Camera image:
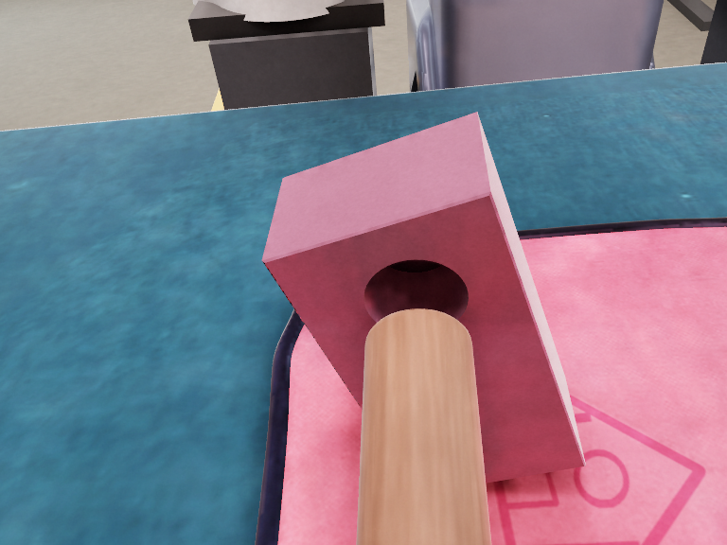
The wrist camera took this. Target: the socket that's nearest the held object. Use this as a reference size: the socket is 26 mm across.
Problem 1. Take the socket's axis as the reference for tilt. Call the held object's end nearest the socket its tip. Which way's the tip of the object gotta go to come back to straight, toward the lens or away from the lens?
Away
